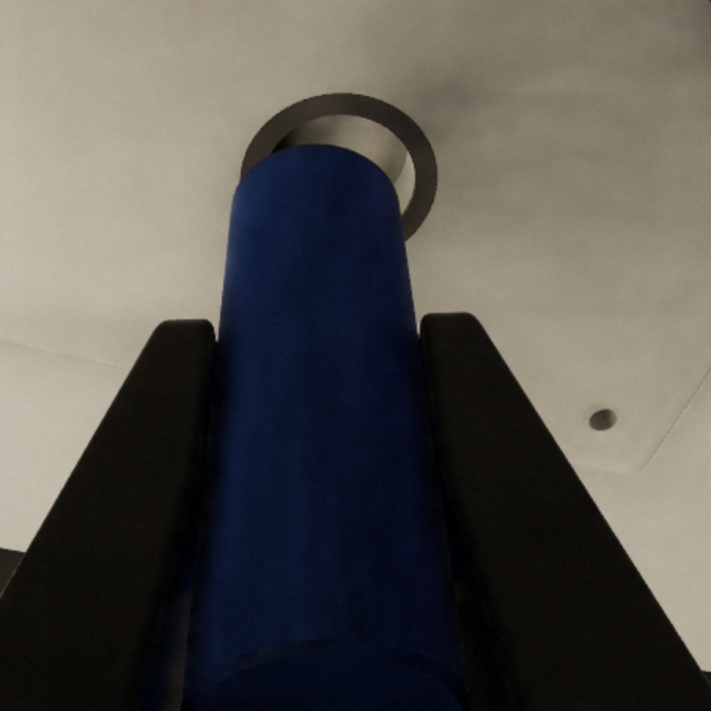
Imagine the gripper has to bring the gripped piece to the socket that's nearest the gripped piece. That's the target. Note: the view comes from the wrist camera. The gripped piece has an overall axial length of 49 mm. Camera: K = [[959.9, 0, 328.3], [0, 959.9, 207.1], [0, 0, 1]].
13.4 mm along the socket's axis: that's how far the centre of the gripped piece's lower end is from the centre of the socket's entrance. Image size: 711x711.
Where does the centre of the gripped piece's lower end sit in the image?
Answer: (315, 212)

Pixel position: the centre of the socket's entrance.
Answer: (339, 184)

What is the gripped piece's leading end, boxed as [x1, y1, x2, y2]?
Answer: [231, 140, 399, 277]

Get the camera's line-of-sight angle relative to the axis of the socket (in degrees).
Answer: 30

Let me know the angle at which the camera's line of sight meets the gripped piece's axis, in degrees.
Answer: 36

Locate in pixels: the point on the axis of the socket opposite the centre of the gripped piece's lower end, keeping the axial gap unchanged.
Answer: (346, 250)

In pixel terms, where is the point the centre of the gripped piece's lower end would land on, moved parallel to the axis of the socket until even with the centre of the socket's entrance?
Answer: (311, 149)

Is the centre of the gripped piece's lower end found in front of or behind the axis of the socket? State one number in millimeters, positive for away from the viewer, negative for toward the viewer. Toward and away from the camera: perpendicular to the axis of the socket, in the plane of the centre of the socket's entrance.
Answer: -4.7

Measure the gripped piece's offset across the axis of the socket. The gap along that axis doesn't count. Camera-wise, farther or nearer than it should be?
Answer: Nearer

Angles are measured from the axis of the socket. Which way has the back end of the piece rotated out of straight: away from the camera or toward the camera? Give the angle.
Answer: Away from the camera, 5°

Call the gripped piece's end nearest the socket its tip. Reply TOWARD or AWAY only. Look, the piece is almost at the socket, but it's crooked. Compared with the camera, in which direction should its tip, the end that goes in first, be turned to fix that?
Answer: AWAY

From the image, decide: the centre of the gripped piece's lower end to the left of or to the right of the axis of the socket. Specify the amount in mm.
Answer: 2.7 mm left

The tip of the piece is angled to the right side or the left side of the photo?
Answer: It is angled to the right side.

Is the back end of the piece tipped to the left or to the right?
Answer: left
